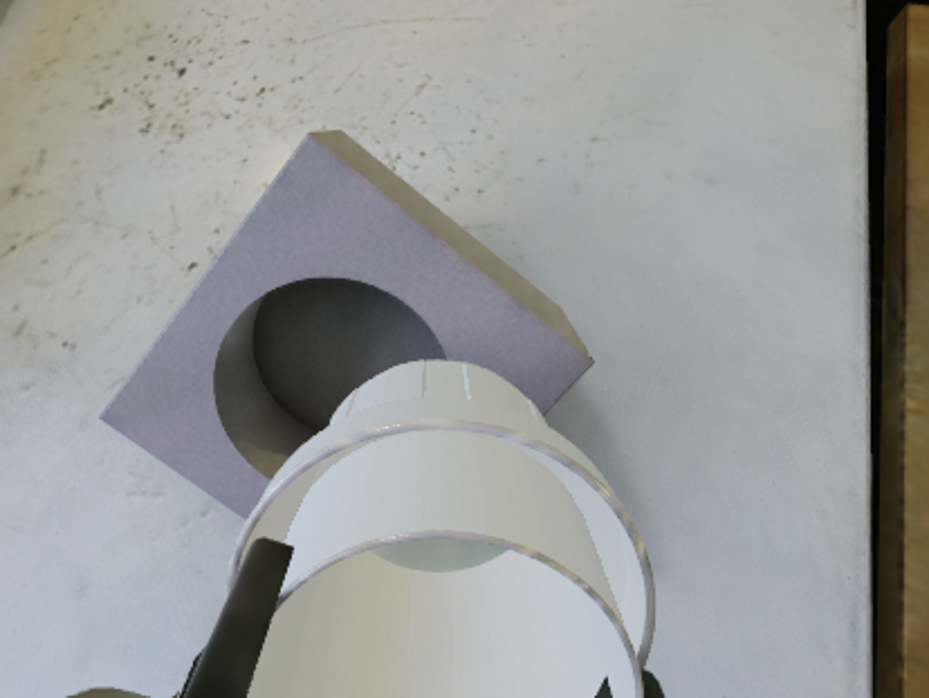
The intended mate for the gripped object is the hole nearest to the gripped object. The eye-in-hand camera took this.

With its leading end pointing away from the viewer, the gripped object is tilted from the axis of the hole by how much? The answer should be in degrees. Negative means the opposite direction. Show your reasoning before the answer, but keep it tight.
If it were straight, the gripped object would be seen about 32° from end-on
It's seen about 31° from end-on
Its back end leans 32 - 31 = 1° toward the viewer, so its leading end points away from the viewer
Final answer: +1
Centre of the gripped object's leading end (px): (437, 468)
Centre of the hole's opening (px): (332, 393)
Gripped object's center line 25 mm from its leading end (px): (438, 533)
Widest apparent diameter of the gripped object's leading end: 235 px
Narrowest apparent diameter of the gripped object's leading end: 211 px
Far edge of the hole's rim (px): (312, 496)
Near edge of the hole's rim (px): (354, 280)
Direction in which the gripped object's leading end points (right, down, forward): [0.02, -0.21, 0.98]
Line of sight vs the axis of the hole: 27°
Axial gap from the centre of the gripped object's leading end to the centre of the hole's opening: 33.9 mm
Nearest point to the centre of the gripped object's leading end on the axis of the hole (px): (307, 453)
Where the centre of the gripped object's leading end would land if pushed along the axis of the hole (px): (438, 405)
